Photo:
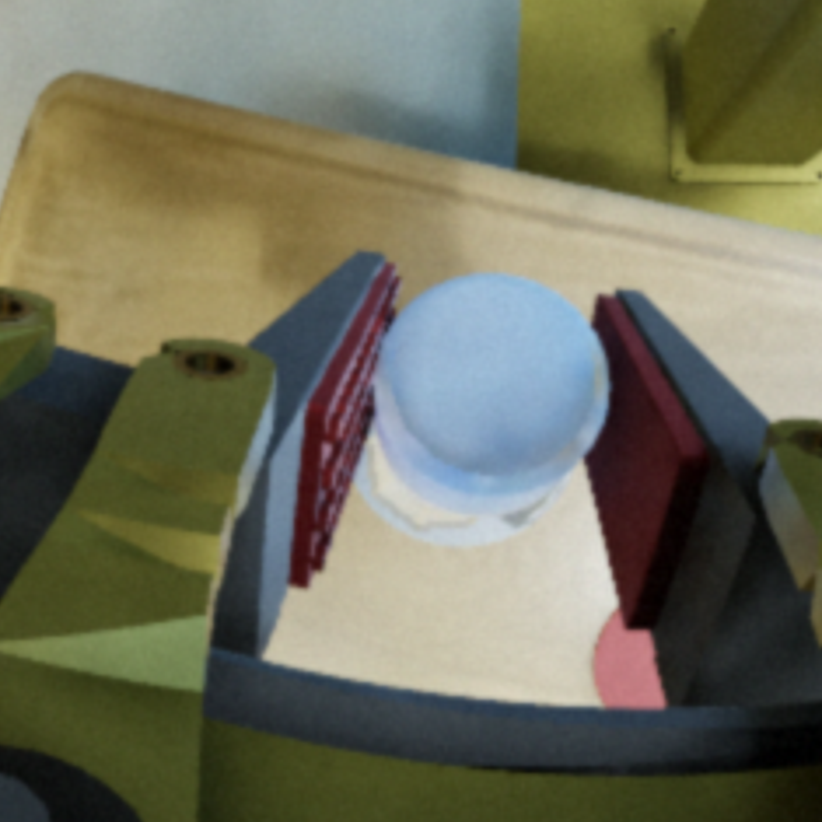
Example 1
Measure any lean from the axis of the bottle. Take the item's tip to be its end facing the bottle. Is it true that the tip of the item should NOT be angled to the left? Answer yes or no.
yes

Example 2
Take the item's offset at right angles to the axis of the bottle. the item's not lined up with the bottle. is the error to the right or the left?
to the right

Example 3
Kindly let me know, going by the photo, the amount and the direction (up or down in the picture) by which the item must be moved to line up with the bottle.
Down, 9.6 mm

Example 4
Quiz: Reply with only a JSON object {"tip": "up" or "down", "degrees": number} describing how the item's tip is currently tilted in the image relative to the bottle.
{"tip": "down", "degrees": 18.6}

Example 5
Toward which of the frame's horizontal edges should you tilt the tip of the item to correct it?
Toward the top edge
